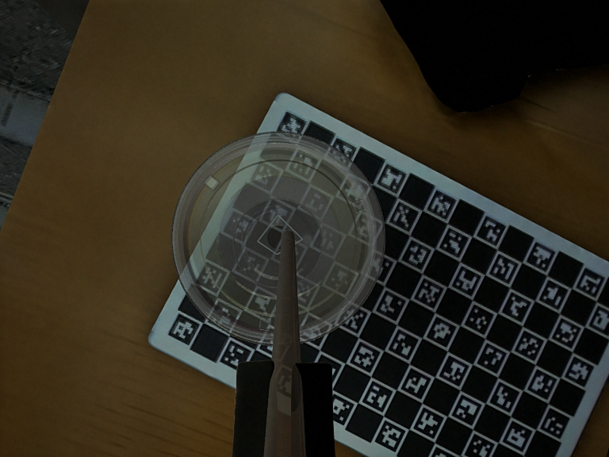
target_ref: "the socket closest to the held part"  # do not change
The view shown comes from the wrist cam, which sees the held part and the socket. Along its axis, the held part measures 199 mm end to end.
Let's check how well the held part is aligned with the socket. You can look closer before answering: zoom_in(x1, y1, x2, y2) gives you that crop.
zoom_in(250, 180, 350, 280)
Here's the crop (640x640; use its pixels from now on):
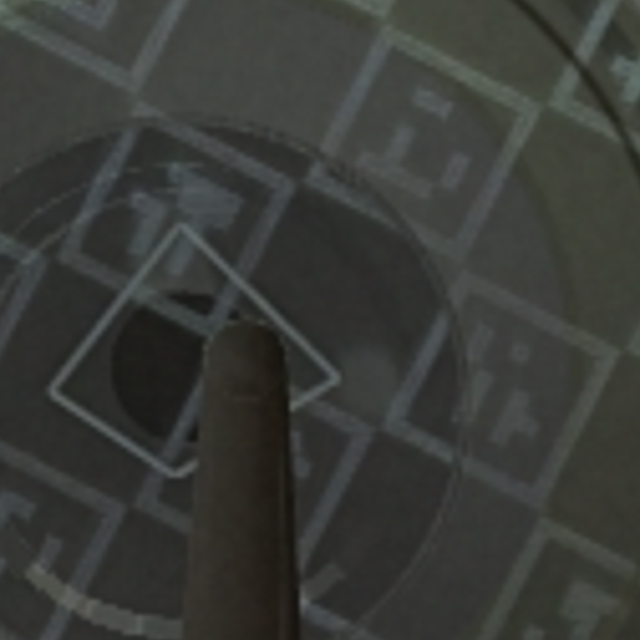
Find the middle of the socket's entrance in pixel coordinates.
(200, 351)
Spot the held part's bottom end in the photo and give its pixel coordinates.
(245, 359)
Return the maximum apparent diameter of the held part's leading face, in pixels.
85 px
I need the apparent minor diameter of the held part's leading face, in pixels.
83 px
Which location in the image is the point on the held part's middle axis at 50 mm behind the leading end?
(243, 520)
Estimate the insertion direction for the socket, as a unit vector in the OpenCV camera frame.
[-0.03, 0.04, 1.00]
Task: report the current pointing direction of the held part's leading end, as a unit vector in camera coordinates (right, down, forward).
[-0.03, -0.17, 0.99]
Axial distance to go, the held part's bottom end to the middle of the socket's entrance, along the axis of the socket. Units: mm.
Can't tell exactly from nearly end-on: probably 0 to 22 mm. A side view would settle it.
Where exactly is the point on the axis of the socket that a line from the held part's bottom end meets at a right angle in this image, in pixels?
(198, 348)
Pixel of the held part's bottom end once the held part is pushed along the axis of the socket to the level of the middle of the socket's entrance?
(246, 362)
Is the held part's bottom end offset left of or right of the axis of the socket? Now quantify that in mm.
right, 3 mm
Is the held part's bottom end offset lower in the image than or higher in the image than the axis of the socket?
lower
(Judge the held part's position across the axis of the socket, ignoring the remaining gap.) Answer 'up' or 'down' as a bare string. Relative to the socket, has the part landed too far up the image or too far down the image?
down
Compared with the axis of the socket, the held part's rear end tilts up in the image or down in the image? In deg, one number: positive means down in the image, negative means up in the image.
12
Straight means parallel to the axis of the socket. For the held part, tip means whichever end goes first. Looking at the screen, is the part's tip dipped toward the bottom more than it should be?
No
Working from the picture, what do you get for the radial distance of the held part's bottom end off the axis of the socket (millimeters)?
3 mm
